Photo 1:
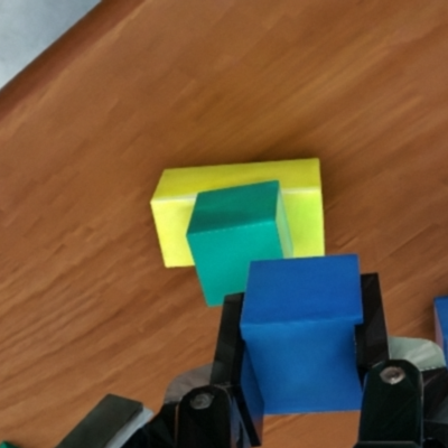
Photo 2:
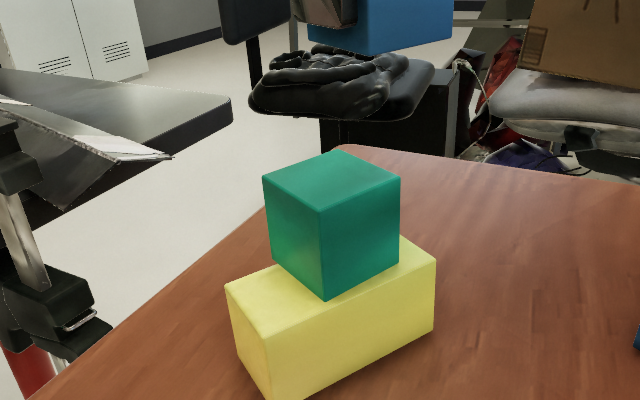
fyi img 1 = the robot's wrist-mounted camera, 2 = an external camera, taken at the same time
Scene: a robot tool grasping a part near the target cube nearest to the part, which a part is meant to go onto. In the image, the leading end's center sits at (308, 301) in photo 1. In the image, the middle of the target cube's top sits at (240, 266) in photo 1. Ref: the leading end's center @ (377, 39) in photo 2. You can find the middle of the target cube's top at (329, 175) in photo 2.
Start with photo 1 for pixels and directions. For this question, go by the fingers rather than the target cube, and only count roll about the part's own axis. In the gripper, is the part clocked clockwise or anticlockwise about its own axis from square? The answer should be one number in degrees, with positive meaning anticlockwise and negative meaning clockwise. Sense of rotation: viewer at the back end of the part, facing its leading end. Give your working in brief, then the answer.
Across its leading end, its midline runs from (256, 305) to (360, 298)
Square in the fingers, that would run from (257, 309) to (360, 294)
So it's rolled about 6° clockwise
Answer: -6
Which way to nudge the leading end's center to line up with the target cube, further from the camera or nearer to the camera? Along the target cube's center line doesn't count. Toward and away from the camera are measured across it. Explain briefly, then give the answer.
Photo 1: leading end at (308, 301), target cube at (240, 266)
Photo 2: leading end at (377, 39), target cube at (329, 175)
Let g be the gap along the axis, d the offset away from photo 1's camera, and s the offset to the right in photo 1
s ≈ 21.2 mm
In photo 1 it looks 6.8 mm out along the axis: 0.54 g + 0.84 d - 0.07 s = 6.8
In photo 2 it looks 37.7 mm out along the axis: 0.9 g - 0.41 d + 0.16 s = 37.7
Solving: g = 33.0 mm, d = -11.3 mm
Answer: further
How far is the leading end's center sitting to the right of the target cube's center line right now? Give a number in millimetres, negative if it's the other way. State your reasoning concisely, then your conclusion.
Leading end at (308, 301), target cube at (240, 266)
Gap along the axis ≈ 33.1 mm
Pushed straight on, it lands at (308, 241)
Its miss has a component of 66.5 px to the right
Scale that way ≈ 3.13 px/mm
Offset = 66.5 / 3.13 = 21.2 mm
Answer: 21.2
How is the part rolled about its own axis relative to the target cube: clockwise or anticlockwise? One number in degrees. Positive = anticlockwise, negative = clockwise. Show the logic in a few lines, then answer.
Across its leading end, its midline runs from (256, 305) to (360, 298)
Matched to the target cube, that would run from (257, 308) to (360, 295)
So it's rolled about 5° clockwise
Answer: -5
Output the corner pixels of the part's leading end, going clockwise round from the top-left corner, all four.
(249, 259), (358, 252), (362, 340), (263, 346)
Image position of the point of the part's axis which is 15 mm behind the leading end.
(307, 335)
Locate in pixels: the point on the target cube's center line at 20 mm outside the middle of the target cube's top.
(234, 301)
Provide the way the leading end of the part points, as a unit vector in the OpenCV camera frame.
[0.03, -0.60, 0.80]
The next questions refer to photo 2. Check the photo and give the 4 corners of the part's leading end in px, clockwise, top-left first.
(307, 40), (384, 25), (453, 38), (368, 57)
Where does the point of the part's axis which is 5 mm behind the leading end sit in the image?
(377, 21)
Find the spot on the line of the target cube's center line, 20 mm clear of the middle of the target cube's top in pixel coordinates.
(325, 107)
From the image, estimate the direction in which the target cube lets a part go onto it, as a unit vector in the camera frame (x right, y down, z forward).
[0.06, 0.88, 0.48]
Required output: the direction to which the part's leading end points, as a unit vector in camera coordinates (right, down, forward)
[0.07, 0.87, 0.49]
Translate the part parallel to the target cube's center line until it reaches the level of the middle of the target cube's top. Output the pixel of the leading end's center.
(377, 147)
